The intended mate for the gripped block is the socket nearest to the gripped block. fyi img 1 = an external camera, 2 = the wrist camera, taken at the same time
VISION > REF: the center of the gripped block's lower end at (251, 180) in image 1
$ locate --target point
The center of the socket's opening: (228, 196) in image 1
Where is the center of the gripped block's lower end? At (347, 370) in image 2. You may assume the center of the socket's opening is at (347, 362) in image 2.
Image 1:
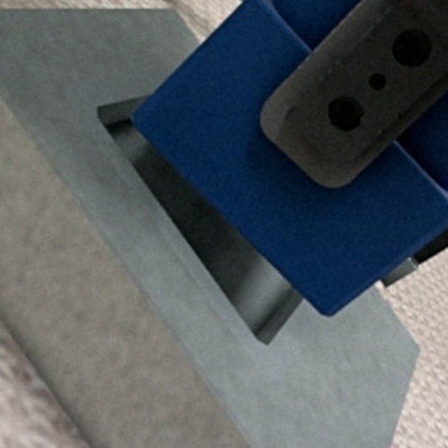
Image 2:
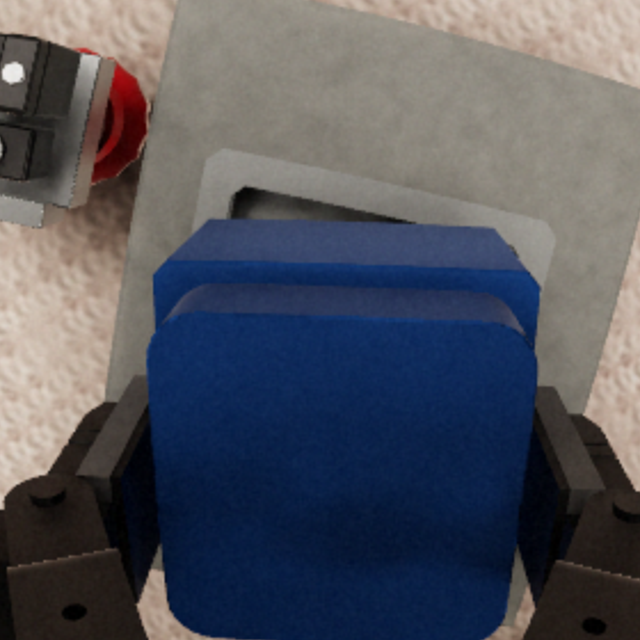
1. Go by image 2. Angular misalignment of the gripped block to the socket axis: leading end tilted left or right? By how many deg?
right, 5°
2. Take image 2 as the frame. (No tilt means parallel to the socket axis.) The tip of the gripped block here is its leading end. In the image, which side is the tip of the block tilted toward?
Right
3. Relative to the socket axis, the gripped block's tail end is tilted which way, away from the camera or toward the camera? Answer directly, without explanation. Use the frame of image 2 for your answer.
away
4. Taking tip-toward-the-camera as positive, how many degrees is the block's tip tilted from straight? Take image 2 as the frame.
4 degrees
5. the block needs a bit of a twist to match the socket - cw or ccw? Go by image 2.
cw
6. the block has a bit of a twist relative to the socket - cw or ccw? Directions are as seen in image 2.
ccw
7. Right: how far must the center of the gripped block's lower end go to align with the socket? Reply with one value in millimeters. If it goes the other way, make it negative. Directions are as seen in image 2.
0.4
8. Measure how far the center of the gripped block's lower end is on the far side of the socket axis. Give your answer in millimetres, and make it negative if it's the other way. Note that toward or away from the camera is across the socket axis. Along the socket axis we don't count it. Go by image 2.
-0.4
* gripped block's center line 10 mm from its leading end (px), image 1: (280, 154)
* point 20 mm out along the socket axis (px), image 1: (289, 151)
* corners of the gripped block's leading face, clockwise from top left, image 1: (125, 120), (191, 68), (341, 223), (328, 324)
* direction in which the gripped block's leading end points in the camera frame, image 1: [-0.70, 0.62, 0.35]
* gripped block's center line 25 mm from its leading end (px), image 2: (343, 421)
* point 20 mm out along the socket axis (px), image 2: (352, 390)
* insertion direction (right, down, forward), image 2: [-0.07, -0.27, 0.96]
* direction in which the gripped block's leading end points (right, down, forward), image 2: [0.00, -0.35, 0.94]
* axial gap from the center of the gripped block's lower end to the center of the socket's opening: 7.3 mm
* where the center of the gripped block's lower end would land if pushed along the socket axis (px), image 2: (345, 360)
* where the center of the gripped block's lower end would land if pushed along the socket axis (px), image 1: (229, 196)
